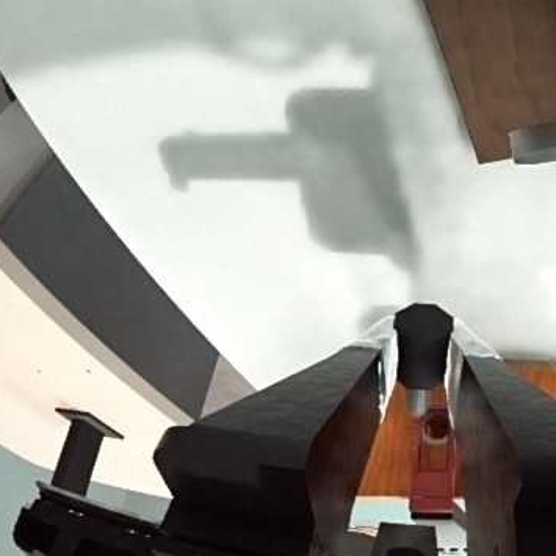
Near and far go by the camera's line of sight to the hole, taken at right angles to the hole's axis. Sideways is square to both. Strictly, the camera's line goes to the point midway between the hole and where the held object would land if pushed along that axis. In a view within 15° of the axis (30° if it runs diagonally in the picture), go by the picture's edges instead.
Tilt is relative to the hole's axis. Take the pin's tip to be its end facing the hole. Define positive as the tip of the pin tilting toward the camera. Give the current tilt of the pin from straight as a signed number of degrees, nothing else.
3
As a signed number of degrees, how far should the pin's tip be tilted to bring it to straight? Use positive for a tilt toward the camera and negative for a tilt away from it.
-3°
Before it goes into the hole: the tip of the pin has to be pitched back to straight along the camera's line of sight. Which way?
Away from the lens
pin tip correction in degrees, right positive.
19
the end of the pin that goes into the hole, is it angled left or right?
left
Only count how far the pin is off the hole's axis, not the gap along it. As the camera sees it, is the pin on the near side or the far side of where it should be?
the far side
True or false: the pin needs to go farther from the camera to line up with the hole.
False
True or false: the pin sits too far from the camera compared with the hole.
True
